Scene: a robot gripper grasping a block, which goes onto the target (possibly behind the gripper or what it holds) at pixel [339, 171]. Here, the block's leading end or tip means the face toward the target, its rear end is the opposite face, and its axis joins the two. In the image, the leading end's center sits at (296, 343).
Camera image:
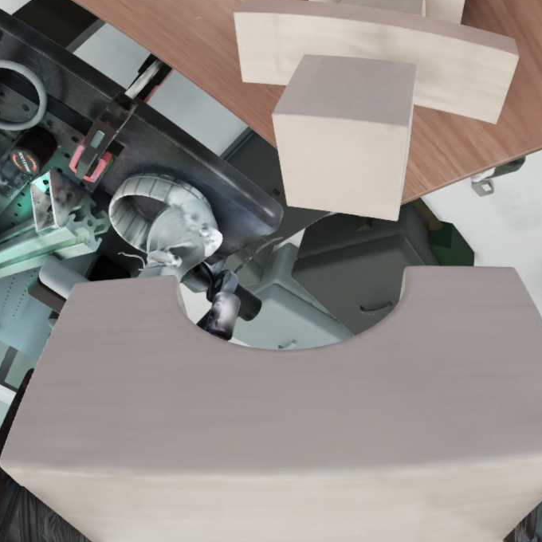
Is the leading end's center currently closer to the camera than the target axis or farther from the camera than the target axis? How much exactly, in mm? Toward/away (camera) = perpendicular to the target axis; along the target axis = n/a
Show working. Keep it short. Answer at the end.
Leading end at (296, 343), target at (339, 171)
Gap along the axis ≈ 49.6 mm
Pushed straight on, it lands at (355, 136)
Its miss has a component of 37.6 px closer to the camera
Scale that way ≈ 3.34 px/mm
Offset = 37.6 / 3.34 = 11.3 mm
So: 11.3 mm closer
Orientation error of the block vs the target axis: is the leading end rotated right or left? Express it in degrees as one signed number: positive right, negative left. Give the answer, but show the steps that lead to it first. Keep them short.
Leading end at (296, 343)
20 mm back along its center line: (297, 464)
If it were straight, that would be at (259, 473)
The difference has a component of 32.3 px right
At about 7.78 px/mm, that's 32.3 / 7.78 = 4.2 mm
Its rear end leans asin(4.2 / 20) = 12° that way, so its leading end points left
So: -12
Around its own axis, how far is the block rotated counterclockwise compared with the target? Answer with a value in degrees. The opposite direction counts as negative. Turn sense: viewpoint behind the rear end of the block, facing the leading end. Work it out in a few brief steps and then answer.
Across its leading end, its midline runs from (106, 350) to (490, 337)
Matched to the target, that would run from (107, 353) to (491, 335)
So it's rolled about 1° clockwise
So: -1
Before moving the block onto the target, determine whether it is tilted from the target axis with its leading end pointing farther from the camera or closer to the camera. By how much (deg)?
20° farther
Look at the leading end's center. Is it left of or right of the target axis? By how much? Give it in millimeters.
1.1 mm right
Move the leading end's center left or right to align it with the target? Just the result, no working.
left
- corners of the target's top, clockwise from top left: (269, 113), (409, 127), (398, 224), (285, 207)
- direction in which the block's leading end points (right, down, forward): [0.00, -0.75, 0.66]
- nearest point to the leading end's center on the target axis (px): (282, 367)
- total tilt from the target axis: 23°
